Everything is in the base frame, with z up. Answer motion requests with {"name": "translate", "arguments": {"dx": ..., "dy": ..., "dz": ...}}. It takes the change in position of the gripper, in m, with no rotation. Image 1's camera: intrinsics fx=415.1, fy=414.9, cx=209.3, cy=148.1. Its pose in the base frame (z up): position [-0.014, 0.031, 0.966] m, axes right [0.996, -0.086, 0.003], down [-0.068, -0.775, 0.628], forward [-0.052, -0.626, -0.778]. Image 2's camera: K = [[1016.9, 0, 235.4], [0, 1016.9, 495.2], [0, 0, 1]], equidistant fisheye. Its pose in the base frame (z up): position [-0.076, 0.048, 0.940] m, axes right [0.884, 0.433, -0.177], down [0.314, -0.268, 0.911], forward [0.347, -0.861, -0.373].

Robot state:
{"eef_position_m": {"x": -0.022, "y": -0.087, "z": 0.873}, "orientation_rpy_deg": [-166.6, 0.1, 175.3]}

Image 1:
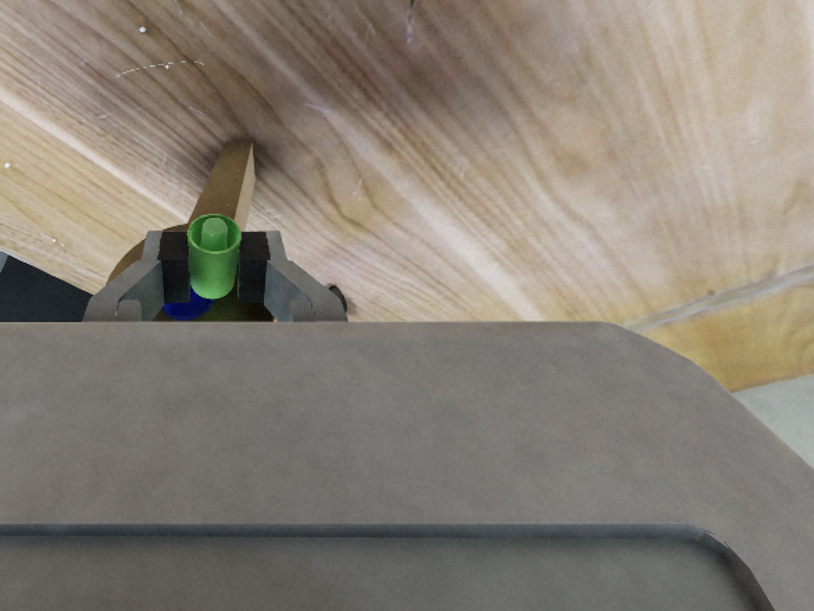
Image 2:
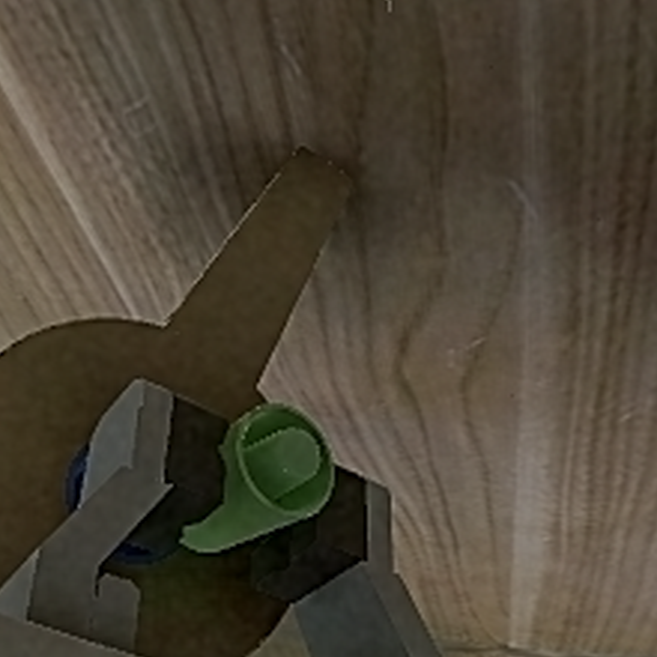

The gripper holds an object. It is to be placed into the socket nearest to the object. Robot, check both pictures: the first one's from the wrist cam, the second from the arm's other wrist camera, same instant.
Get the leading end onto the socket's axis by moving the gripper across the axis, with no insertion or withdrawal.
{"name": "translate", "arguments": {"dx": -0.010, "dy": 0.000, "dz": 0.000}}
